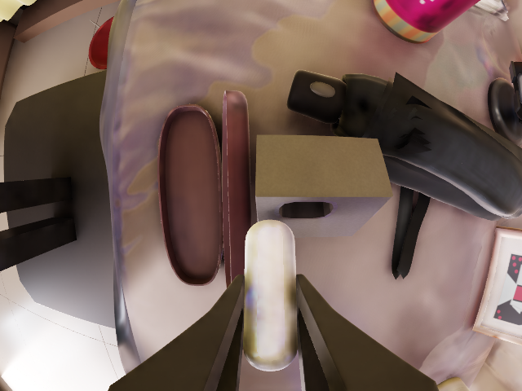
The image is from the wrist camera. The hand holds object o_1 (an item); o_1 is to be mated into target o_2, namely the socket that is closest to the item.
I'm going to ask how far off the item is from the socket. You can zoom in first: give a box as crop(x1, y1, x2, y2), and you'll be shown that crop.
crop(160, 151, 400, 391)
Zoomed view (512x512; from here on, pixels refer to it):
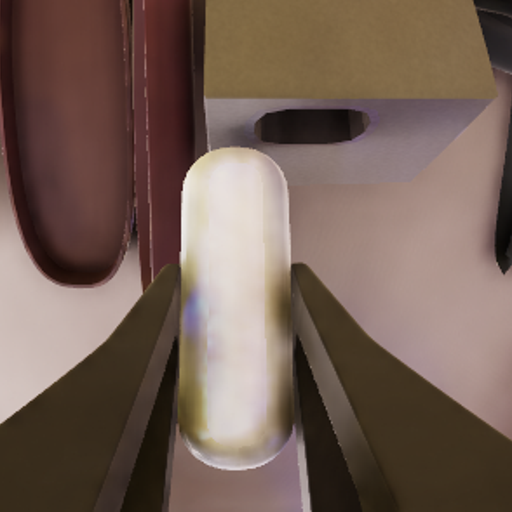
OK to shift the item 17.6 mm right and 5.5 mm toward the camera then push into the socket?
Yes. It's already straight, so go ahead.
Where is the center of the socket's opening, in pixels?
(311, 127)
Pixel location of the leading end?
(234, 151)
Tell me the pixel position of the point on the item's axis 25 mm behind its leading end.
(235, 259)
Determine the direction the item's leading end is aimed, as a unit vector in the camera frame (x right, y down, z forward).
[0.00, -0.88, 0.47]
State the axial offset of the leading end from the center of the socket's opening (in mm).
2.9
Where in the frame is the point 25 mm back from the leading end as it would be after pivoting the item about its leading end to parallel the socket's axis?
(234, 259)
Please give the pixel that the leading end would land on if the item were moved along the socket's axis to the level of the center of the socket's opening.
(234, 140)
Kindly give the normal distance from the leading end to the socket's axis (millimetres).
18.4
